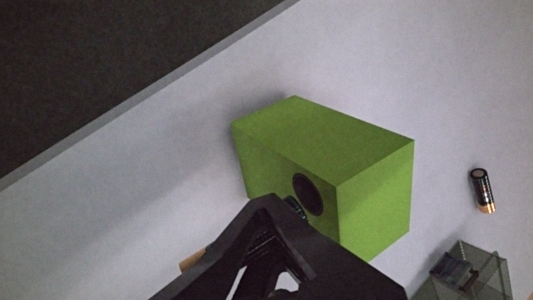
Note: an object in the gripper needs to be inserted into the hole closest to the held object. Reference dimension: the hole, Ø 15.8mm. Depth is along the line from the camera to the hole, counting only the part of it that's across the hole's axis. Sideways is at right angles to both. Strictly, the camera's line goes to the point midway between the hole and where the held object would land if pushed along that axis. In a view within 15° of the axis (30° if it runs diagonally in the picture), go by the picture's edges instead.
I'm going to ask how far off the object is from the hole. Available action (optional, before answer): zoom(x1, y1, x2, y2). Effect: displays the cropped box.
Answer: zoom(240, 160, 340, 260)
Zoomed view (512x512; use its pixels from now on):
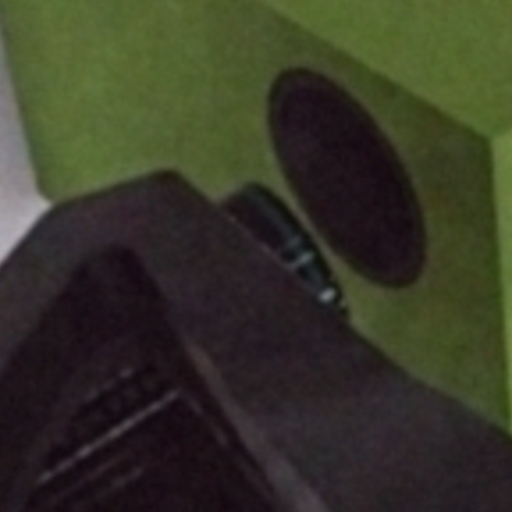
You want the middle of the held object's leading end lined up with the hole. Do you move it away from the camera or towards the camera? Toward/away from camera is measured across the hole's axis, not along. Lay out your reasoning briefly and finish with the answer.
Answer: Leading end at (302,255), hole at (343,178)
Gap along the axis ≈ 4.7 mm
Pushed straight in, it lands at (349,226)
Its miss has a component of 19.7 px away from the camera
Scale that way ≈ 5.87 px/mm
Offset = 19.7 / 5.87 = 3.4 mm
Answer: Towards
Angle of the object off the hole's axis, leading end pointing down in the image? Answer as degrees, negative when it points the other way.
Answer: -1
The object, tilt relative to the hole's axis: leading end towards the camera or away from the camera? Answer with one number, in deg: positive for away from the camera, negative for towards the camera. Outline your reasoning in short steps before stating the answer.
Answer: If it were straight, the object would be seen about 65° from end-on
It's seen about 76° from end-on
Its tail end leans 76 - 65 = 11° away from the camera, so its leading end points towards the camera
Answer: -11
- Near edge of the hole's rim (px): (385,152)
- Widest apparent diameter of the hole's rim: 209 px
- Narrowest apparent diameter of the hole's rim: 94 px
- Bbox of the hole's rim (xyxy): [278, 85, 413, 271]
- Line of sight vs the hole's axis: 63°
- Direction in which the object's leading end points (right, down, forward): [0.84, -0.48, 0.24]
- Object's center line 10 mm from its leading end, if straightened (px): (197,318)
